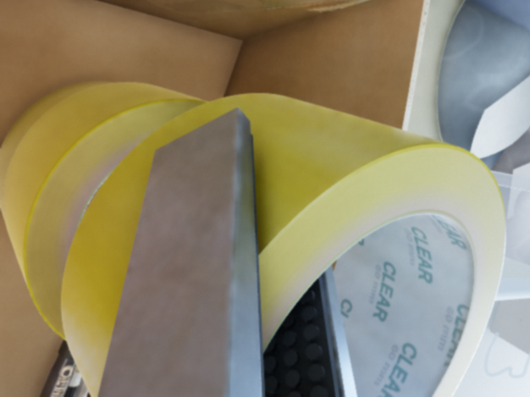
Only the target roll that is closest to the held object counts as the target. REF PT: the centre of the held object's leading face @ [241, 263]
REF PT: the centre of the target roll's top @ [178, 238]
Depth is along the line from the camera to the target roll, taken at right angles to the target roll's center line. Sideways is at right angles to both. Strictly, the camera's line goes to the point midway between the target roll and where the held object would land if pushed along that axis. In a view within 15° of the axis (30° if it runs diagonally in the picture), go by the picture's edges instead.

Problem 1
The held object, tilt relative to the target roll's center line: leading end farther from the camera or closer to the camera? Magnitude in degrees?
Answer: closer, 3 degrees
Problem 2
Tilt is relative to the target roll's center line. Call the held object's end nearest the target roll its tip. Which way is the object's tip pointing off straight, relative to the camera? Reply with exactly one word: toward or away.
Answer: toward
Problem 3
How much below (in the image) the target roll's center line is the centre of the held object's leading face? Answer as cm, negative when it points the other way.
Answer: -0.80
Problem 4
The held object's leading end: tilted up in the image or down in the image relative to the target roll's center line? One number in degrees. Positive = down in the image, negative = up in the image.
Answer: 0
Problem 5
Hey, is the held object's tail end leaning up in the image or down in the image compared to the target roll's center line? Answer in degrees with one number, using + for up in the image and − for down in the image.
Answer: 0
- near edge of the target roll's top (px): [68, 148]
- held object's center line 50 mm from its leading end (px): [344, 346]
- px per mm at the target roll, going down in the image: 2.4
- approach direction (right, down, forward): [-0.57, -0.30, 0.77]
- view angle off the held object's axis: 45 degrees
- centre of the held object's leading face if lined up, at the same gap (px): [236, 290]
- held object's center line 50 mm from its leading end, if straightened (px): [340, 342]
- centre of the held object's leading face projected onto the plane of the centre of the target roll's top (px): [181, 216]
